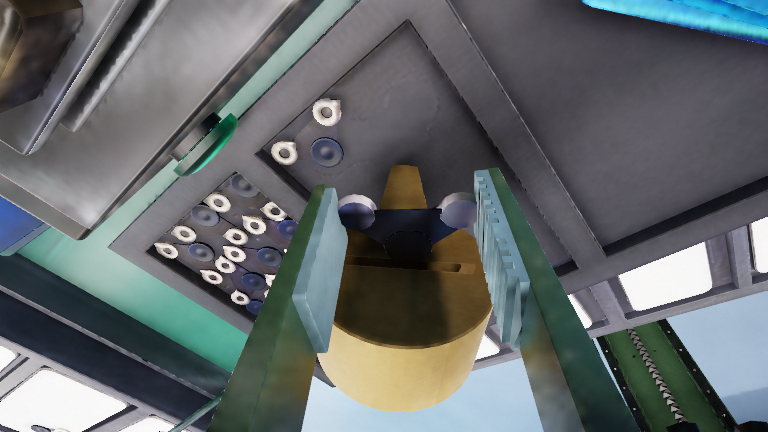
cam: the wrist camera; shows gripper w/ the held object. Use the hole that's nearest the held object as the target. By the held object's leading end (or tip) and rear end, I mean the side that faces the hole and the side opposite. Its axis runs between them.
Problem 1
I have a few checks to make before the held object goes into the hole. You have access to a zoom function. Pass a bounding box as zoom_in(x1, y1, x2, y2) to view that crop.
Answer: zoom_in(280, 110, 540, 370)
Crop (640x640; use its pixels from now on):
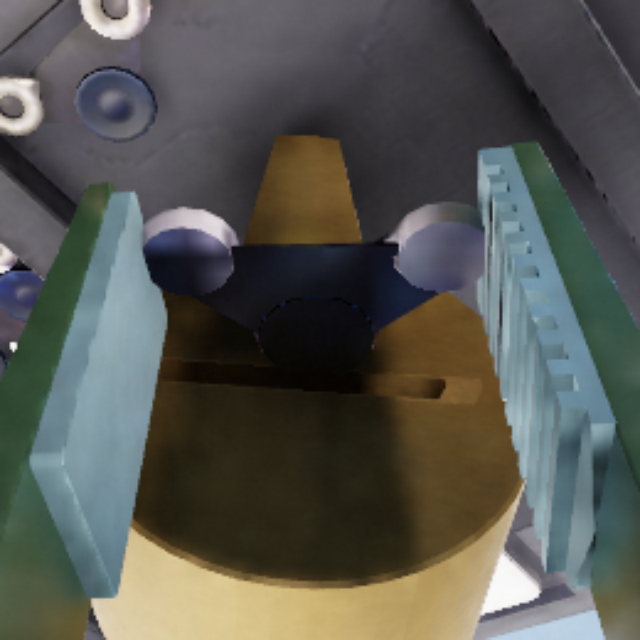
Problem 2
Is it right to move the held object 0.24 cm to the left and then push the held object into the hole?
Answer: No. Swing the held object's rear end 5° to the right and 4° further from the camera, pivoting on its leading end. Then make that move, and guide it straight in.
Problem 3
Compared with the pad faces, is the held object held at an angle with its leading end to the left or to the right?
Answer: left
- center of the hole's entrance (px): [300, 379]
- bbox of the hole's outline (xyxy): [152, 358, 447, 400]
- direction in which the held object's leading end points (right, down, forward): [0.05, 0.75, 0.65]
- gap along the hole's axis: 0.13 cm
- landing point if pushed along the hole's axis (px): [316, 379]
